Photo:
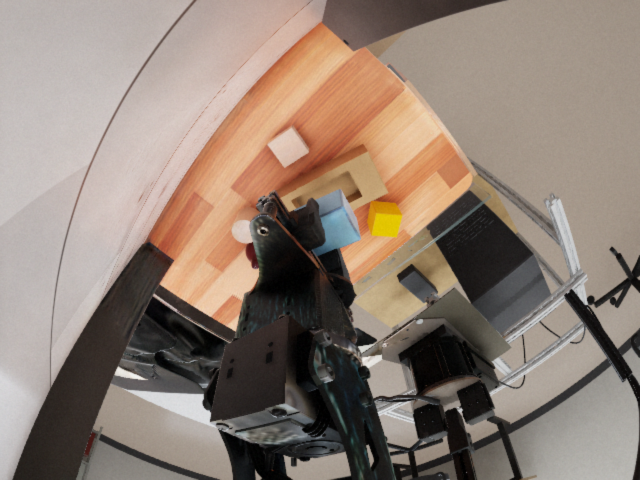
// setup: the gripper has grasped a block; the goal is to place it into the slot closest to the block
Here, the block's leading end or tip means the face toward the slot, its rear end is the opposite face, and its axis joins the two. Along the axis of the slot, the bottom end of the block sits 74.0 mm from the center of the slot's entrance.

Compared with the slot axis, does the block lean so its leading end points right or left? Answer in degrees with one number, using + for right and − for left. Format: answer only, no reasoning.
2
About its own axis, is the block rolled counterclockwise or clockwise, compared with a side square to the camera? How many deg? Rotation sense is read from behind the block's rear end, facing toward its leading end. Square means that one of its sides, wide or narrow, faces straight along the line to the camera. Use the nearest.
counterclockwise, 30 degrees
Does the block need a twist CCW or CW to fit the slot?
It needs a 2° twist CCW.
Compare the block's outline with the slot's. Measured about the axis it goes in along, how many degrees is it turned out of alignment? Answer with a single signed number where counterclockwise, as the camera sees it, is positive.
-2 degrees
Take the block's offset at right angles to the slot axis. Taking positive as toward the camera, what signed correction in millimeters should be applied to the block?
-16.9 mm
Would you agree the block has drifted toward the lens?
Yes
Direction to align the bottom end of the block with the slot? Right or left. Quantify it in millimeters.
right, 13.7 mm
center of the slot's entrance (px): (326, 198)
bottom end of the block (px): (311, 220)
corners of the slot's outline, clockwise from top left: (290, 200), (348, 170), (362, 196), (306, 224)
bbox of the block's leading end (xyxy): [267, 187, 357, 249]
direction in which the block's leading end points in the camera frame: [0.00, -0.55, 0.84]
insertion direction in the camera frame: [-0.03, -0.54, 0.84]
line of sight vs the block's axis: 29 degrees
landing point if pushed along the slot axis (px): (311, 183)
